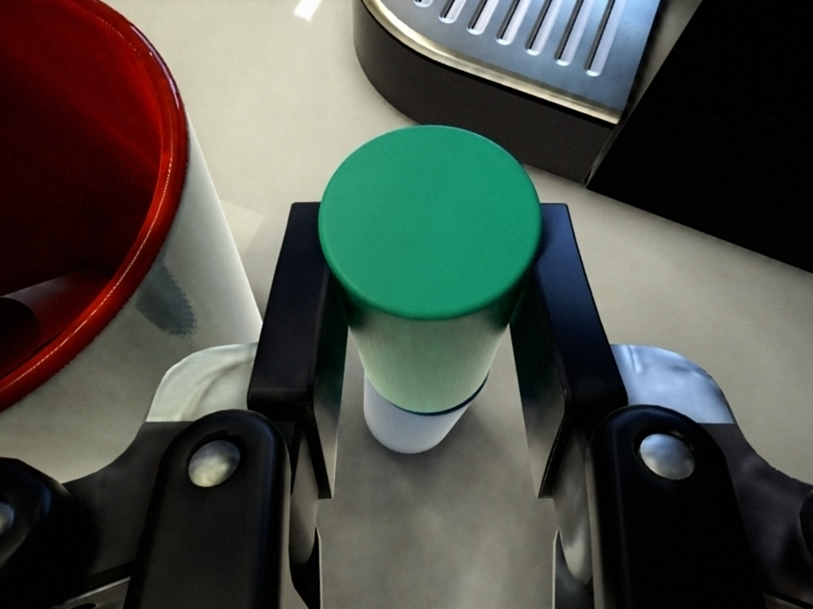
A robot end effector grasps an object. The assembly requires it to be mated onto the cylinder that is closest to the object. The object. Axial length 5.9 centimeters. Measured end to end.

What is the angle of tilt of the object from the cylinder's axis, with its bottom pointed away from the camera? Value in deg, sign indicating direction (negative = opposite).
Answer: 2
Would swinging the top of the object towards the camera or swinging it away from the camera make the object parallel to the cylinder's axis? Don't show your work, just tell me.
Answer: away
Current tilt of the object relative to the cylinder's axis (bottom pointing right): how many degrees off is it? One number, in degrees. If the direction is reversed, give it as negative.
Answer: 5
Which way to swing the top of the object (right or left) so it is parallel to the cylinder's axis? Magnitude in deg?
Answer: 5° right
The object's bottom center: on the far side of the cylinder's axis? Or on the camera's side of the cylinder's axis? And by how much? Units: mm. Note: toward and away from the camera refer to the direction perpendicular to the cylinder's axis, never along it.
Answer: 0.5 mm to the camera's side
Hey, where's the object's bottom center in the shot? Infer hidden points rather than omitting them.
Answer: (426, 348)
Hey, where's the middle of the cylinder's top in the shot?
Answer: (428, 351)
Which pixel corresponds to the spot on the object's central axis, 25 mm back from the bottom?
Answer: (427, 308)
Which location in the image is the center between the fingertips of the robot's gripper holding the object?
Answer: (427, 246)
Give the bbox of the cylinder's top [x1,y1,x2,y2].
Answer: [364, 293, 491, 415]
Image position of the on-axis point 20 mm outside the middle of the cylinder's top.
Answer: (438, 320)
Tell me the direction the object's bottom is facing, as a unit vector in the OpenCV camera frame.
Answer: [0.03, 0.37, 0.93]
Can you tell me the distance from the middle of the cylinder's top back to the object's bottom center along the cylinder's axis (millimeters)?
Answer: 3.1
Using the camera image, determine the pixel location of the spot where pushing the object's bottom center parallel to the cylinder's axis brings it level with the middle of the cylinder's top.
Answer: (425, 352)
